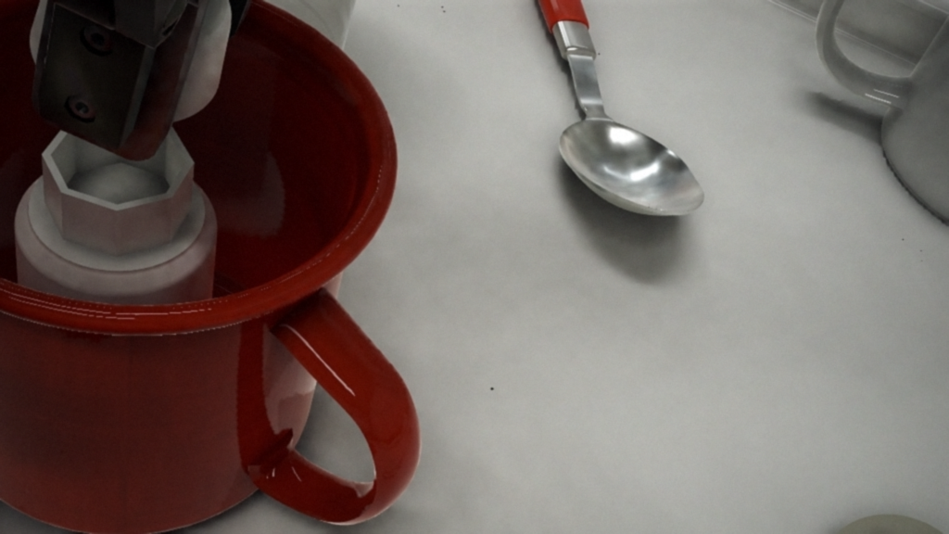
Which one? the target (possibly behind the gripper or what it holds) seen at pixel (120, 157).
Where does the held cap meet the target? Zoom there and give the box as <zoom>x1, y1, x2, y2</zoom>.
<zoom>0, 0, 360, 360</zoom>
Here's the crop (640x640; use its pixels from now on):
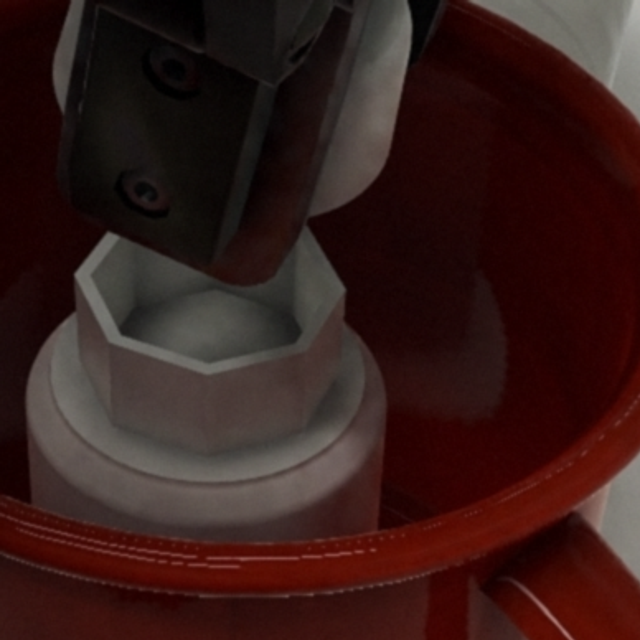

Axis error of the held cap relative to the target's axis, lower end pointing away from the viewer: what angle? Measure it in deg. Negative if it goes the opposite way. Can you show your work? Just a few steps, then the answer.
Lower end at [228, 97]
10 mm back along its center line: [247, 22]
If it were straight, that would be at [229, 13]
The difference has a component of 6.3 px toward the viewer
At about 6.43 px/mm, that's 6.3 / 6.43 = 1.0 mm
Its top leans asin(1.0 / 10) = 6° that way, so its lower end points away from the viewer
So: 6

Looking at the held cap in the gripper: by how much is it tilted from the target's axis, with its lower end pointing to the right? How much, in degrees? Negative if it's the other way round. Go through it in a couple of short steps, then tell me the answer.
Lower end at [228, 97]
10 mm back along its center line: [247, 22]
If it were straight, that would be at [229, 13]
The difference has a component of 18.0 px to the right
At about 11.12 px/mm, that's 18.0 / 11.12 = 1.6 mm
Its top leans asin(1.6 / 10) = 9° that way, so its lower end points to the left
So: -9

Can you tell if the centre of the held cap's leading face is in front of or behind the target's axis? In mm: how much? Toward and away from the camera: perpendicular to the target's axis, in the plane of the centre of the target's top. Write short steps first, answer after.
Lower end at [228, 97], target at [214, 280]
Gap along the axis ≈ 19.2 mm
Pushed straight on, it lands at [226, 243]
Its miss has a component of 37.8 px away from the viewer
Scale that way ≈ 6.59 px/mm
Offset = 37.8 / 6.59 = 5.7 mm
So: 5.7 mm behind

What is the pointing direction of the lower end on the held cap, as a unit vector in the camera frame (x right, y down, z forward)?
[-0.40, 0.57, 0.71]
